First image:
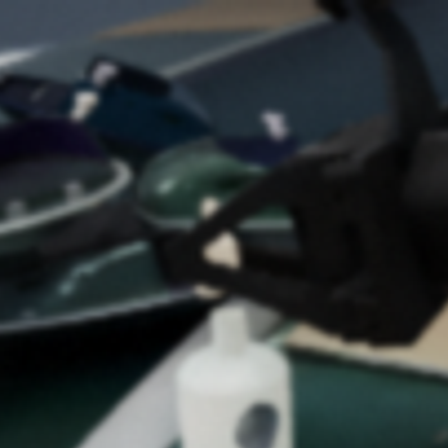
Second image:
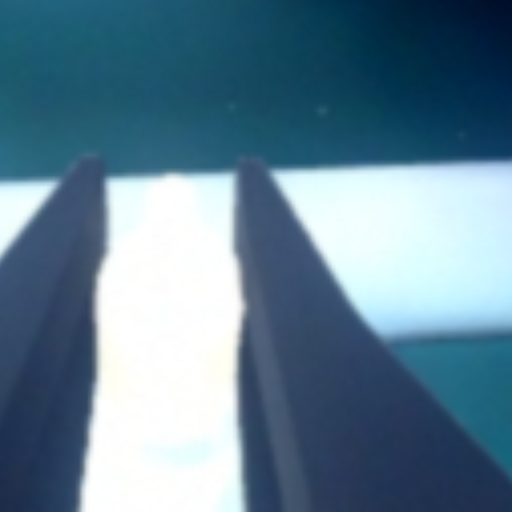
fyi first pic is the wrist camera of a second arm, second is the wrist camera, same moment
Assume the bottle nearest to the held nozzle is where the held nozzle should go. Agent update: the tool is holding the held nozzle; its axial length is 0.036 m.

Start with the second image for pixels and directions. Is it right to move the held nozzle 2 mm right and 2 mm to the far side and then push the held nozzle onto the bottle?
Not yet. That move goes the wrong way. Swing the held nozzle's back end 3 degrees to the near side, pivoting on its leading end. Shift the held nozzle 2 mm right and 2 mm to the near side. Then push it straight on.

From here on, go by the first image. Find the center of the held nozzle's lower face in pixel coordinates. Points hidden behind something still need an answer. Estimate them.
(219, 287)

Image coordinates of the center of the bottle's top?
(228, 313)

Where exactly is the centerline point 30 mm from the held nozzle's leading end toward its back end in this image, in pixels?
(208, 216)

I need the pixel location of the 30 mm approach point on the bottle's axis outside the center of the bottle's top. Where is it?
(223, 243)

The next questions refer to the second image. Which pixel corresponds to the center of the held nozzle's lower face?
(169, 365)

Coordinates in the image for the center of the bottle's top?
(184, 421)

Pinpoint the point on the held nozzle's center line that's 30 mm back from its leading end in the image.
(164, 222)

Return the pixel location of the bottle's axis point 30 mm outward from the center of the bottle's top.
(186, 314)

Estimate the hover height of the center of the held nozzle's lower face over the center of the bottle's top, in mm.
12 mm

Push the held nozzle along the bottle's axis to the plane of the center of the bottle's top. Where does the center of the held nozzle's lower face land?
(169, 403)

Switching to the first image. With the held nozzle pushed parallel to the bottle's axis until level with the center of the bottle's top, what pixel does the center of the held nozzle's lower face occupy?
(221, 314)
